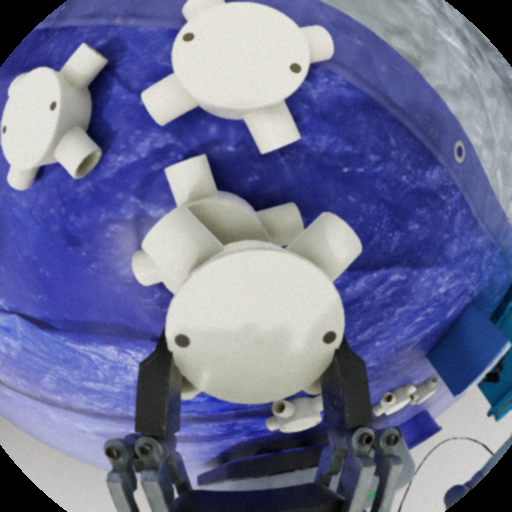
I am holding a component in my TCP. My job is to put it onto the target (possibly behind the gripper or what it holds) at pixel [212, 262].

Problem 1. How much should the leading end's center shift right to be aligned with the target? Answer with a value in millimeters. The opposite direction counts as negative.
-19
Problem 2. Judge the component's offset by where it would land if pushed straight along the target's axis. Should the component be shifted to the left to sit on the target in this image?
Yes
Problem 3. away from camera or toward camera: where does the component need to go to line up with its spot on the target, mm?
toward camera, 15 mm
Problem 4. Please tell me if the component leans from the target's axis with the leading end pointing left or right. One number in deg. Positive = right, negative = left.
1.0
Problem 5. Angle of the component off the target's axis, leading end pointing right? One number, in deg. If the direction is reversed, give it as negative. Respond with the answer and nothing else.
1.0
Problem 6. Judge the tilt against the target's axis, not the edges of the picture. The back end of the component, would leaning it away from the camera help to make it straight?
Yes
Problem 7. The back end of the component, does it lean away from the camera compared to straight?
No
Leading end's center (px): (250, 304)
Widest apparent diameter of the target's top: 121 px
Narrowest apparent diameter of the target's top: 108 px
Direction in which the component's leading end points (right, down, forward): [-0.10, -0.16, 0.98]
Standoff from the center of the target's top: 19 mm
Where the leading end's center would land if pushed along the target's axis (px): (247, 283)
